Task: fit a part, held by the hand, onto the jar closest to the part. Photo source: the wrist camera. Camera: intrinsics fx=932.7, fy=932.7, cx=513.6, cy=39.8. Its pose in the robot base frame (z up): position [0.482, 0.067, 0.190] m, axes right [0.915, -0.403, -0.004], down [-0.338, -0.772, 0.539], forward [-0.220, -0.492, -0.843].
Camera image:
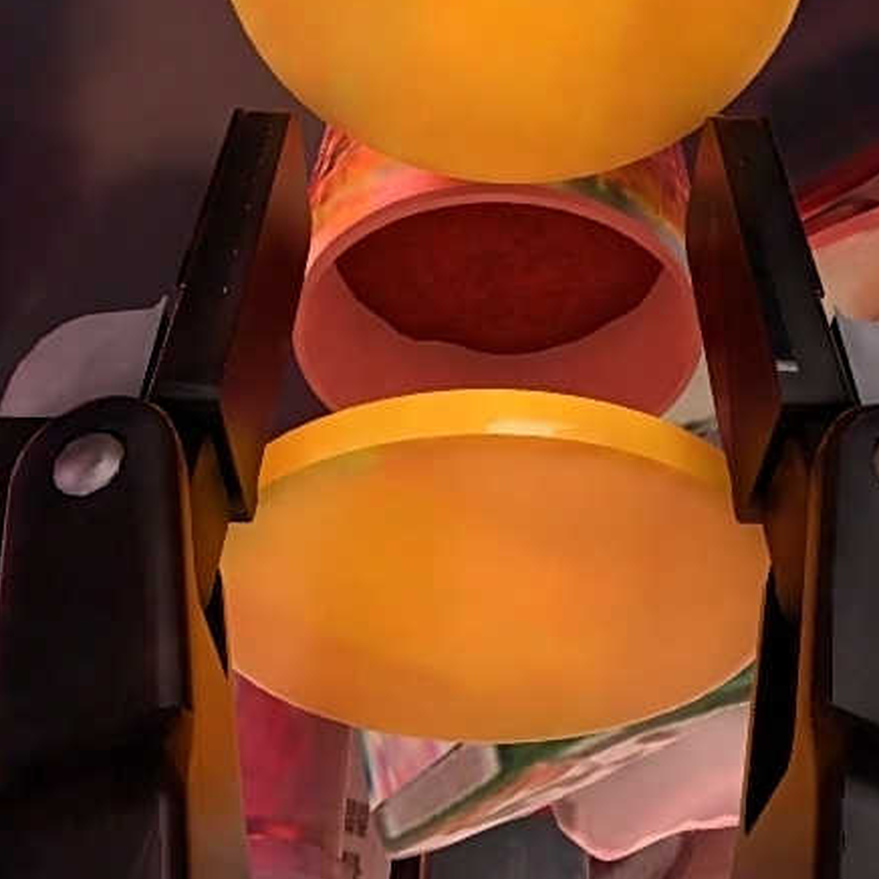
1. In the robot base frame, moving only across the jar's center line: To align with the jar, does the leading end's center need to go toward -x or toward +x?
-x
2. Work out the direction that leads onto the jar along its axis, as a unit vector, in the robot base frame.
[0.00, 0.00, -1.00]
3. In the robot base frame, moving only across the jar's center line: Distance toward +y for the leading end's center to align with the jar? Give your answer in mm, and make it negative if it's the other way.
-4.5
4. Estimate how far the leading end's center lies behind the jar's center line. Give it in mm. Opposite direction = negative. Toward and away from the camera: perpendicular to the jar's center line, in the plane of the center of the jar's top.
-4.9
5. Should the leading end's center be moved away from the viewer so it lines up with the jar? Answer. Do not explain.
Yes
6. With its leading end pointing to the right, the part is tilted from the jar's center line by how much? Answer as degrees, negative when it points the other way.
-0.6
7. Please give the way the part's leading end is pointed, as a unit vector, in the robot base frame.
[-0.01, 0.01, -1.00]
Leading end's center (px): [490, 573]
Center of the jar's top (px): [498, 347]
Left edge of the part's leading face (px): [200, 572]
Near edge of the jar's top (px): [501, 191]
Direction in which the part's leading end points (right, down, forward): [-0.01, -0.54, 0.84]
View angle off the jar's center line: 50.8°
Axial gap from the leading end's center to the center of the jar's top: 35.9 mm
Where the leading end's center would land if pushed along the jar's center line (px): [496, 325]
